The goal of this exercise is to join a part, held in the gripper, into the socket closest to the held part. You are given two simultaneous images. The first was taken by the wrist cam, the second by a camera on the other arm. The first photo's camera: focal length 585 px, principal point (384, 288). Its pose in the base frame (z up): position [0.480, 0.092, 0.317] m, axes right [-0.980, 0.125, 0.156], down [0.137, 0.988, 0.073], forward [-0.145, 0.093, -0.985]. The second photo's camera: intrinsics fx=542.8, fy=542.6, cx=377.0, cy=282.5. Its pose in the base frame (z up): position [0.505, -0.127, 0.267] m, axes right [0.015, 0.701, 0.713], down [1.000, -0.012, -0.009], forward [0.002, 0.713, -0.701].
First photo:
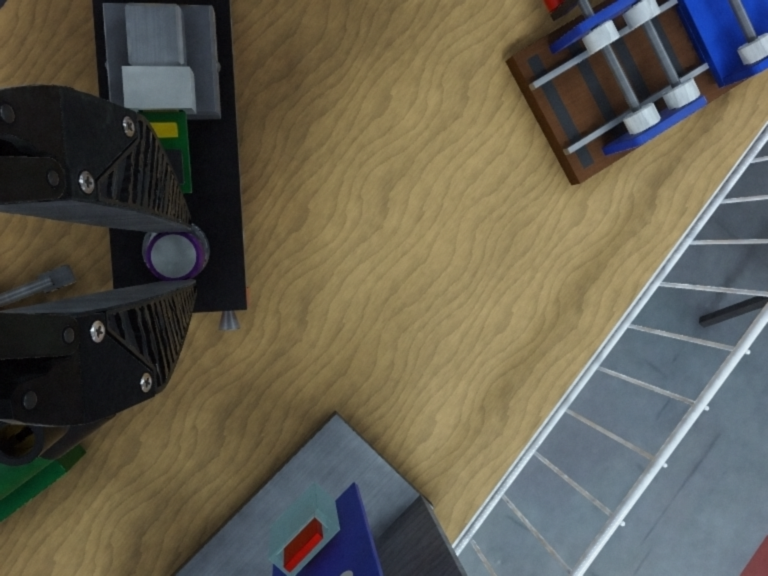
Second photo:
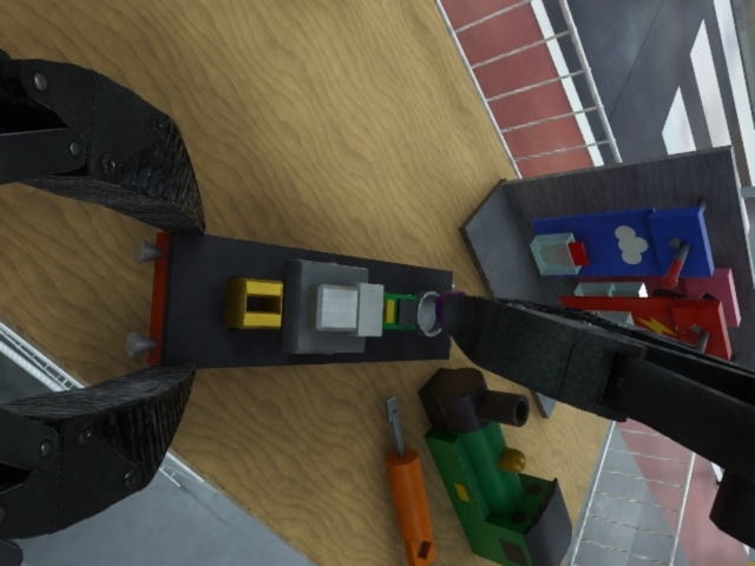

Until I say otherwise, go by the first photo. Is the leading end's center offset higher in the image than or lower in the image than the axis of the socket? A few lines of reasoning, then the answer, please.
Leading end at (179, 256), socket at (174, 250)
Gap along the axis ≈ 6.8 mm
Pushed straight in, it lands at (182, 255)
Its miss has a component of 5.8 px toward the bottom of the picture
Scale that way ≈ 2.74 px/mm
Offset = 5.8 / 2.74 = 2.1 mm
So: Lower

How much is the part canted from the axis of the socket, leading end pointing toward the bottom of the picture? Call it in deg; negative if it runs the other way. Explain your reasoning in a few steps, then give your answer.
Leading end at (179, 256)
10 mm back along its center line: (173, 256)
If it were straight, that would be at (173, 256)
The difference has a component of 0.7 px toward the top of the picture
At about 2.97 px/mm, that's 0.7 / 2.97 = 0.2 mm
Its rear end leans asin(0.2 / 10) = 1° that way, so its leading end points toward the bottom of the picture
So: 1

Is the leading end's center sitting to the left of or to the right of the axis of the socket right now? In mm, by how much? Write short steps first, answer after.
Leading end at (179, 256), socket at (174, 250)
Gap along the axis ≈ 6.8 mm
Pushed straight in, it lands at (182, 255)
Its miss has a component of 7.5 px to the right
Scale that way ≈ 2.85 px/mm
Offset = 7.5 / 2.85 = 2.6 mm
So: Right, 2.6 mm
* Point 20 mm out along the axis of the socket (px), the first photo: (163, 250)
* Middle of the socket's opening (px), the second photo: (432, 314)
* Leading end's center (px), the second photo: (445, 309)
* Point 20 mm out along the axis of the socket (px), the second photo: (464, 315)
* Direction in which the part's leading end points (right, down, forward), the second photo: [-0.70, 0.02, 0.72]
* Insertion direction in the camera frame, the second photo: [-0.71, 0.01, 0.70]
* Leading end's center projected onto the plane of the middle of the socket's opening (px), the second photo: (435, 309)
